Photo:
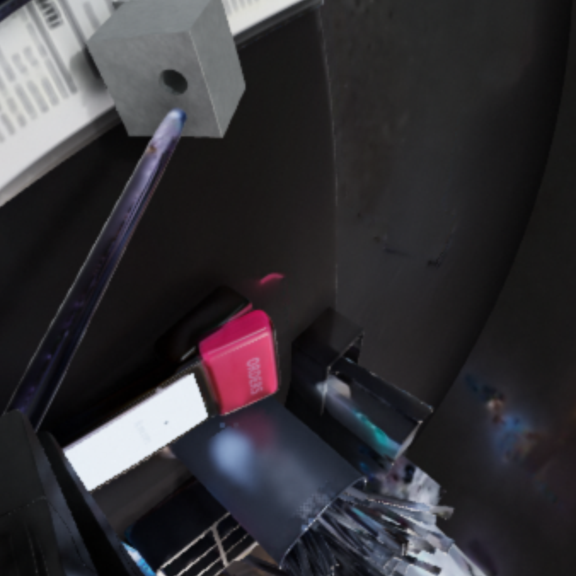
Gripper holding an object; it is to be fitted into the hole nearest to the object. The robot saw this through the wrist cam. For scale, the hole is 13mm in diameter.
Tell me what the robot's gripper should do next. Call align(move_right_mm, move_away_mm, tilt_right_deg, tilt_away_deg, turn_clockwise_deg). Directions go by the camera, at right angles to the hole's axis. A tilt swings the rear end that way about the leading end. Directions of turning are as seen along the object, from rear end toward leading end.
align(-8.8, -8.3, -2, 2, 0)
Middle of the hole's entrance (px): (172, 82)
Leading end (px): (178, 114)
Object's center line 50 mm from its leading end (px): (136, 196)
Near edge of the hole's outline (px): (178, 71)
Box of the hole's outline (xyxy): [157, 69, 187, 95]
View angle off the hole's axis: 40 deg
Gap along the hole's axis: 6.7 mm
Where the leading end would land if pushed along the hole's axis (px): (183, 105)
